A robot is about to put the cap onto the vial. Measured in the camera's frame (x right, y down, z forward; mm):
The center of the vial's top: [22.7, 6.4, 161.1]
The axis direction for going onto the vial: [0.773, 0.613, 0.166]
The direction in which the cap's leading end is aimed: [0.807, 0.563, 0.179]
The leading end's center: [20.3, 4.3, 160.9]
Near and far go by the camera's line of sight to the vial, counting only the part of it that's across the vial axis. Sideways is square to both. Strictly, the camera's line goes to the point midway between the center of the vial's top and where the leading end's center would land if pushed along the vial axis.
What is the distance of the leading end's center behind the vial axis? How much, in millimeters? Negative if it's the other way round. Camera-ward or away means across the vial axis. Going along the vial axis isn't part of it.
0

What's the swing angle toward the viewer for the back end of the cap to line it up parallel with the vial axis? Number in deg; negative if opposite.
-1

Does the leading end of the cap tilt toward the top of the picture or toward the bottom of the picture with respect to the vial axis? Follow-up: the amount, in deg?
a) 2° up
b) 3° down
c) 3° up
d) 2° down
c
